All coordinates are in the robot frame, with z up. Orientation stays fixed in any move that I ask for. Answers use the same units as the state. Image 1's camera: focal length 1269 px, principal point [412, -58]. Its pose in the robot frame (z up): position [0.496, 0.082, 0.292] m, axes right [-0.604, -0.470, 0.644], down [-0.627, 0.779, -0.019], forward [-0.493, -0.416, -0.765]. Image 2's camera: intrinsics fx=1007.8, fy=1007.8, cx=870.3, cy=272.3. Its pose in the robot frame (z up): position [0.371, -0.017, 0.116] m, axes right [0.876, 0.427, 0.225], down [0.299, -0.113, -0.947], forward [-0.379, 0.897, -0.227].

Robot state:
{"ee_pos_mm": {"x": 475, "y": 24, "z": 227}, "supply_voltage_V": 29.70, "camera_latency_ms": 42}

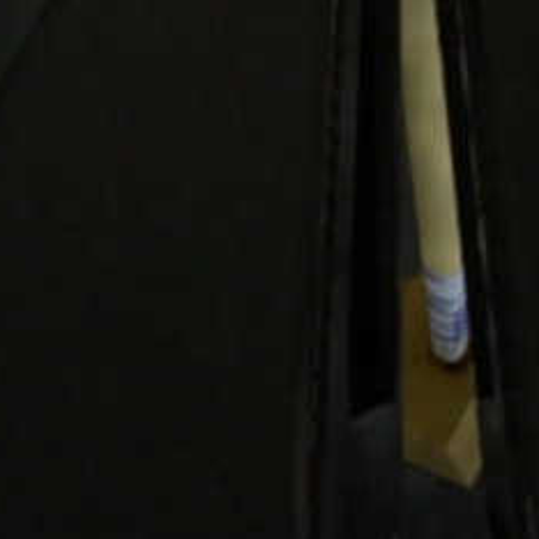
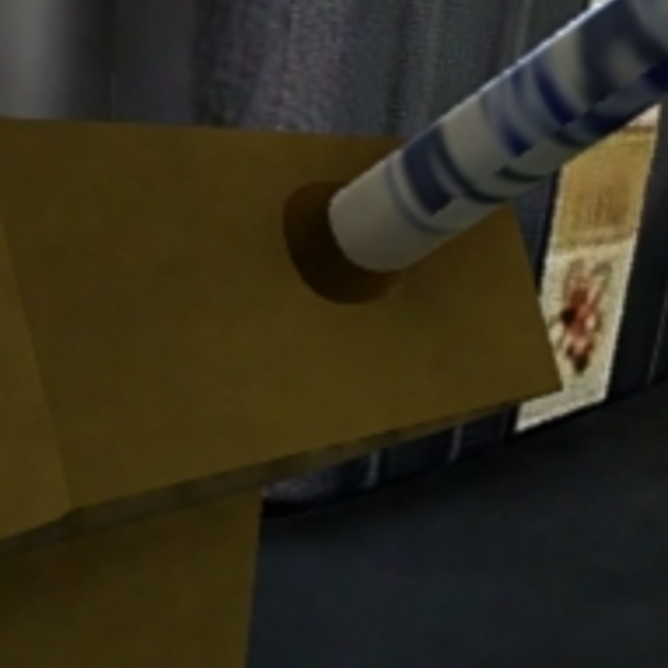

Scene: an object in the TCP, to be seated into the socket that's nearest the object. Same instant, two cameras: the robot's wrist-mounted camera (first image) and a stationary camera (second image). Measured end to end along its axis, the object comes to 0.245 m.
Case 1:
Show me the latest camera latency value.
42 ms
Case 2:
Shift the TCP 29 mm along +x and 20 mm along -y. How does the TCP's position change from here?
{"x": 29, "y": -20, "z": 0}
